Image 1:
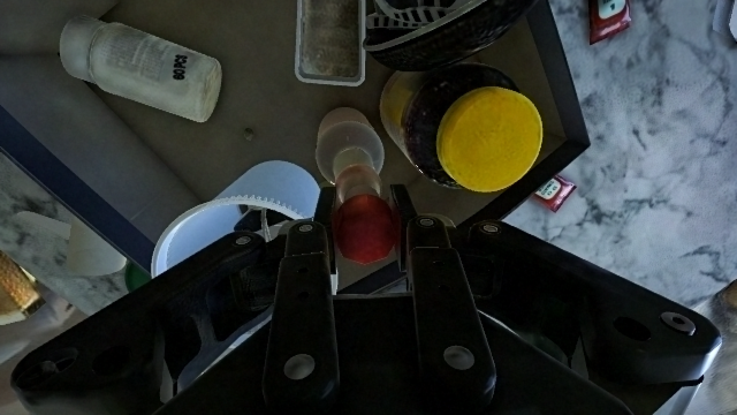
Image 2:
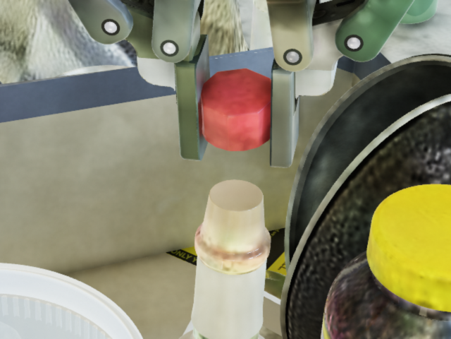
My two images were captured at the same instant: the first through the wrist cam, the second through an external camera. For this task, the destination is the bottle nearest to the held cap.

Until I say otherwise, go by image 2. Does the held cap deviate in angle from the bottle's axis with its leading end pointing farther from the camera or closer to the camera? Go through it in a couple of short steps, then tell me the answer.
Leading end at (238, 126)
10 mm back along its center line: (237, 102)
If it were straight, that would be at (239, 100)
The difference has a component of 1.9 px closer to the camera
At about 1.66 px/mm, that's 1.9 / 1.66 = 1.1 mm
Its rear end leans asin(1.1 / 10) = 6° that way, so its leading end points farther from the camera
Answer: Farther
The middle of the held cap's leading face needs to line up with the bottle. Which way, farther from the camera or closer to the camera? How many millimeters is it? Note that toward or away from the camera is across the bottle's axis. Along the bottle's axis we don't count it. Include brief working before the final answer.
Image 2: leading end at (238, 126), bottle at (236, 195)
Image 1: leading end at (364, 219), bottle at (361, 201)
Let g be the gap along the axis, d the offset away from image 2's camera, and s the offset to the right in image 2
s ≈ -0.9 mm
In image 2 it looks 22.2 mm out along the axis: 0.81 g + 0.59 d = 22.2
In image 1 it looks 7.6 mm out along the axis: 0.39 g - 0.92 d + 0.06 s = 7.6
Solving: g = 25.6 mm, d = 2.5 mm
Answer: Closer, 2.5 mm
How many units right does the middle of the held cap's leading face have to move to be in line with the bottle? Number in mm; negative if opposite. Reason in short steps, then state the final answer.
Leading end at (238, 126), bottle at (236, 195)
Gap along the axis ≈ 25.6 mm
Pushed straight on, it lands at (233, 190)
Its miss has a component of 2.8 px left
Scale that way ≈ 2.98 px/mm
Offset = 2.8 / 2.98 = 0.9 mm
Answer: +0.9
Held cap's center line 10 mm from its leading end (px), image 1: (365, 232)
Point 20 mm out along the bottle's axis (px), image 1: (366, 218)
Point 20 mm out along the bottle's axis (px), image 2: (239, 145)
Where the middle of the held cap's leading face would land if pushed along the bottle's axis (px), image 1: (359, 197)
